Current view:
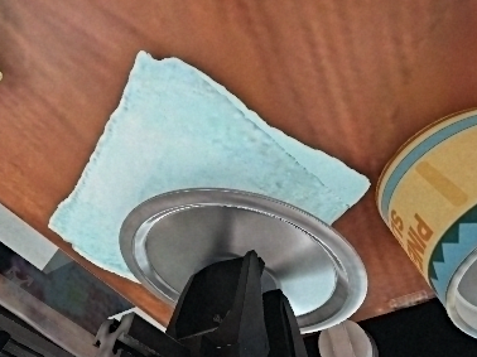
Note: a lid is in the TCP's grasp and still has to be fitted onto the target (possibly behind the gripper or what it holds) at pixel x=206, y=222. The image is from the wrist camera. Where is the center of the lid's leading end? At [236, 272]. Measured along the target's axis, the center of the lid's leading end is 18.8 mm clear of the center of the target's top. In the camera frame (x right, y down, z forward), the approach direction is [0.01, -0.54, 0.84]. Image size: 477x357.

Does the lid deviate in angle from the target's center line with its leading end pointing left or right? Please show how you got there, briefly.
Leading end at [236, 272]
10 mm back along its center line: [231, 295]
If it were straight, that would be at [235, 293]
The difference has a component of 4.4 px left
At about 2.52 px/mm, that's 4.4 / 2.52 = 1.7 mm
Its tail end leans asin(1.7 / 10) = 10° that way, so its leading end points right
Answer: right

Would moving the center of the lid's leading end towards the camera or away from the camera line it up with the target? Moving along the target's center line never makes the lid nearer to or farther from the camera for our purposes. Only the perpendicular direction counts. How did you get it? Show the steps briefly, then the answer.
Leading end at [236, 272], target at [206, 222]
Gap along the axis ≈ 18.8 mm
Pushed straight on, it lands at [236, 241]
Its miss has a component of 16.7 px away from the camera
Scale that way ≈ 1.57 px/mm
Offset = 16.7 / 1.57 = 10.6 mm
Answer: towards

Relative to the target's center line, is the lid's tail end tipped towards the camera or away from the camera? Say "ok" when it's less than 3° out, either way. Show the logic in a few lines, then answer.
If it were straight, the lid would be seen about 51° from end-on
It's seen about 60° from end-on
Its tail end leans 60 - 51 = 9° away from the camera, so its leading end points towards the camera
Answer: away

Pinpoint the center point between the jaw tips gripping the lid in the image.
[242, 281]

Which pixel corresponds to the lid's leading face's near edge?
[244, 202]

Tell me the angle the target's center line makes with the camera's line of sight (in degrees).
42

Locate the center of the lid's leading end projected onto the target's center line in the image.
[201, 253]
